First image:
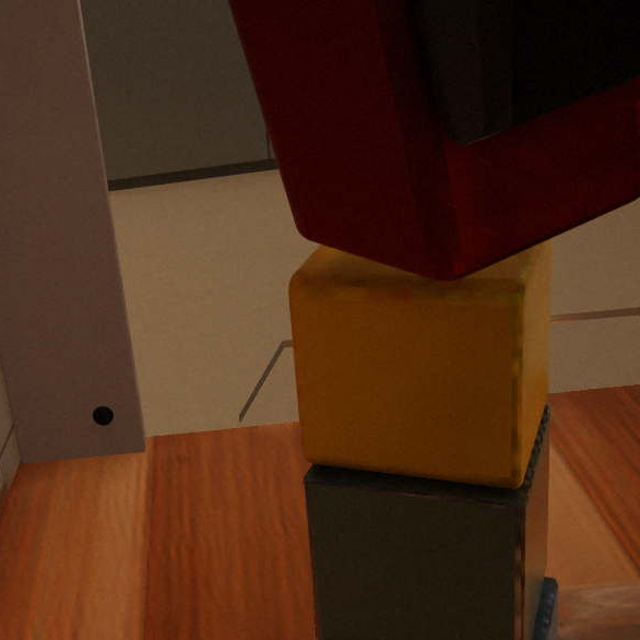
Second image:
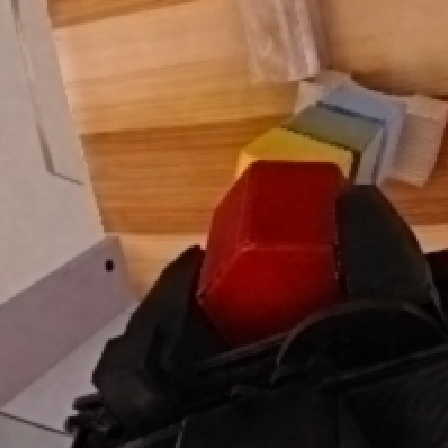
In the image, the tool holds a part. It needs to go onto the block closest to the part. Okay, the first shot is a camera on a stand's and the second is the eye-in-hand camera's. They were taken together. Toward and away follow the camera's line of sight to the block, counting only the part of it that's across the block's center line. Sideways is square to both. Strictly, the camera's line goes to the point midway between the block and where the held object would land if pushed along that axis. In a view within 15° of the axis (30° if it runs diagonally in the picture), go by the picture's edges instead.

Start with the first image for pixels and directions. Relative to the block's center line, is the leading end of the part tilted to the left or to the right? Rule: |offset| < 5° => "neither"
Right
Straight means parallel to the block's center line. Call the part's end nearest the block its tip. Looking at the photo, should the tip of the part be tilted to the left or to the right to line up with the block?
To the left.
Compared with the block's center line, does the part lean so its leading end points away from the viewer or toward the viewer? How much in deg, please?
21° away
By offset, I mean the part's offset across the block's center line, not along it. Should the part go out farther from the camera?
Yes
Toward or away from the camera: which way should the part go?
Away from the camera
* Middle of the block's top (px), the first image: x=422, y=243
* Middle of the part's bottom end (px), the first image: x=461, y=164
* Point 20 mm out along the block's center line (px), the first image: x=417, y=96
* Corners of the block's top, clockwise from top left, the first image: x=344, y=211, x=553, y=211, x=523, y=285, x=284, y=277
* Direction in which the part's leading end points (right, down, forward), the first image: [0.36, 0.69, 0.63]
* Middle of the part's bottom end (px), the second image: x=291, y=220
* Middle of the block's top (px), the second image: x=270, y=210
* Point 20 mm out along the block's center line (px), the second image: x=242, y=237
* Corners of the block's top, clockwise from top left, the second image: x=238, y=151, x=325, y=182, x=303, y=267, x=221, y=235
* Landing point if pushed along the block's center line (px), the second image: x=309, y=201
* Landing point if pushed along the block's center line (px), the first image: x=463, y=274
